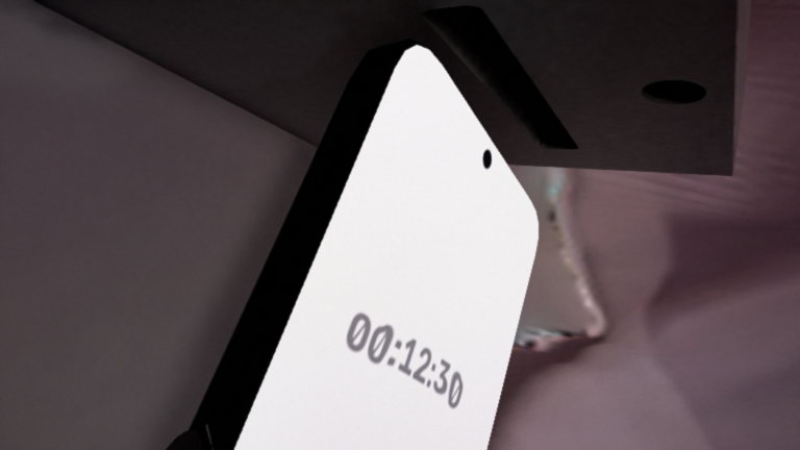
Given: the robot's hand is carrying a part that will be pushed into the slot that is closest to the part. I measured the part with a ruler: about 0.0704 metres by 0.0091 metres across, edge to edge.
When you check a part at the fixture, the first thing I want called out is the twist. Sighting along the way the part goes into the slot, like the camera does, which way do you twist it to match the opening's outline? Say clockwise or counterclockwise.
clockwise
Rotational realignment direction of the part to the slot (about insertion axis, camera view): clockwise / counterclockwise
clockwise
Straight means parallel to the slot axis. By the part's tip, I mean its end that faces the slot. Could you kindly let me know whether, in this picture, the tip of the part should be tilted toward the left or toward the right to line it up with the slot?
The tip should be tilted toward the left.
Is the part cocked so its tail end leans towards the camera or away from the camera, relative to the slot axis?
Towards
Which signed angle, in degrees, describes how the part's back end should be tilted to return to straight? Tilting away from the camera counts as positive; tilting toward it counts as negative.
+17°
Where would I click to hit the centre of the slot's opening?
(517, 96)
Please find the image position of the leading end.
(475, 137)
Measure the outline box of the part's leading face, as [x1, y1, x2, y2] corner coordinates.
[395, 37, 534, 207]
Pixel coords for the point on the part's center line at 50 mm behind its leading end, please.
(404, 355)
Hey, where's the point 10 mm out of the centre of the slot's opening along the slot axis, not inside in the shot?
(509, 138)
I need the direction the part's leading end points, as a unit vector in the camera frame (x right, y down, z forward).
[0.32, -0.87, 0.38]
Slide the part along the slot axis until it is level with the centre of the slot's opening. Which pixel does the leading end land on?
(484, 89)
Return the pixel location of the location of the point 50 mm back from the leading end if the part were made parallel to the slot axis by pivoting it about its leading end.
(431, 364)
